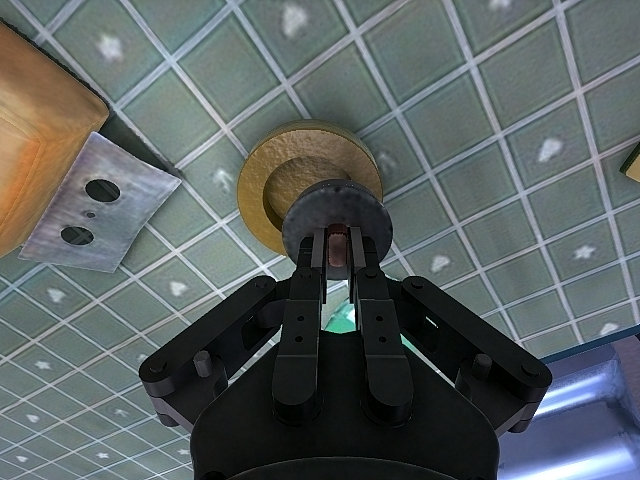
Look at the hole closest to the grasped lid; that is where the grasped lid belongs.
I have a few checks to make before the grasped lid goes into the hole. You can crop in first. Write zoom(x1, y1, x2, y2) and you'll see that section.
zoom(210, 60, 490, 340)
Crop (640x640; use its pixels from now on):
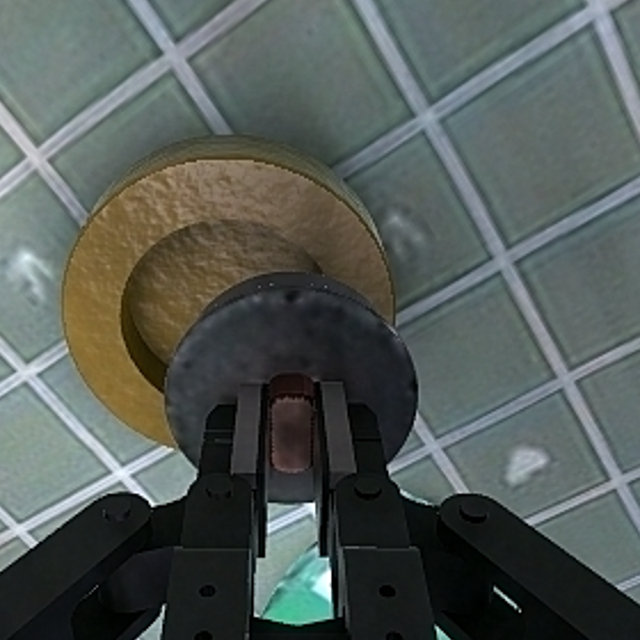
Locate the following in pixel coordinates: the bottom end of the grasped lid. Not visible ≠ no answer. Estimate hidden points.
[289, 370]
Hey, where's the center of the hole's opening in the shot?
[228, 324]
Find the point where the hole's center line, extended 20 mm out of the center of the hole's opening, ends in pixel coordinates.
[225, 358]
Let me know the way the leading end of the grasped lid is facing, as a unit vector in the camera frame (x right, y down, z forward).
[0.02, -0.54, 0.84]
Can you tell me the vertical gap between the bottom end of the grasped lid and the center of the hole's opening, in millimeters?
27 mm
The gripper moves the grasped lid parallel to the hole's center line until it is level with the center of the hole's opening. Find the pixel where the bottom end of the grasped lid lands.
[286, 323]
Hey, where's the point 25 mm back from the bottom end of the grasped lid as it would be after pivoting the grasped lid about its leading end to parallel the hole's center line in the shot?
[292, 424]
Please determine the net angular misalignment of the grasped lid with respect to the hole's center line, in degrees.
0°
